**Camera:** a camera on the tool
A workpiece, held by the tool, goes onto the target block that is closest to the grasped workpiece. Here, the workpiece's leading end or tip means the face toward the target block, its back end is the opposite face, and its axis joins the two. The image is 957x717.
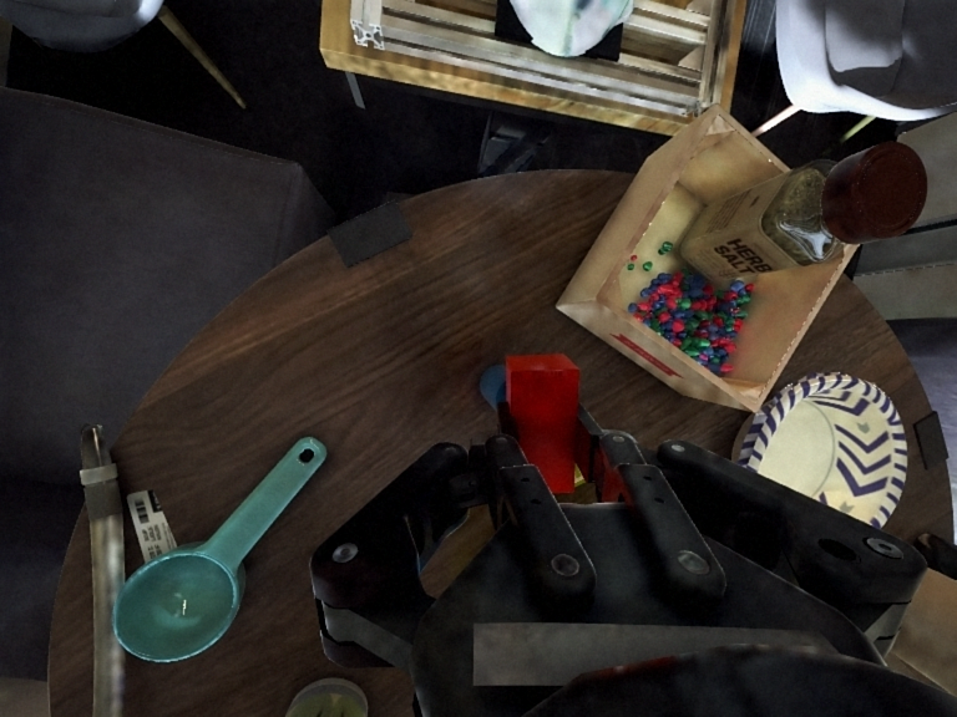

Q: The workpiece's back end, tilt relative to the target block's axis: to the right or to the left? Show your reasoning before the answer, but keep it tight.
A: Leading end at [534, 409]
20 mm back along its center line: [541, 425]
If it were straight, that would be at [547, 419]
The difference has a component of 5.7 px to the left
At about 2.04 px/mm, that's 5.7 / 2.04 = 2.8 mm
Its back end leans asin(2.8 / 20) = 8° that way, so its leading end points to the right
=> left
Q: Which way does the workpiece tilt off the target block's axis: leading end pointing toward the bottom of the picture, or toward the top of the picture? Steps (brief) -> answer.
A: Leading end at [534, 409]
20 mm back along its center line: [541, 425]
If it were straight, that would be at [547, 419]
The difference has a component of 6.5 px toward the bottom of the picture
At about 2.08 px/mm, that's 6.5 / 2.08 = 3.1 mm
Its back end leans asin(3.1 / 20) = 9° that way, so its leading end points toward the top of the picture
=> up
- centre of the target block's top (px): [520, 400]
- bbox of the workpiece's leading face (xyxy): [505, 353, 563, 460]
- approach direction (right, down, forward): [-0.15, -0.09, 0.99]
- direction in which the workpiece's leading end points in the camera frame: [-0.01, -0.24, 0.97]
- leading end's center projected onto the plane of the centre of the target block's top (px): [526, 403]
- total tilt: 12°
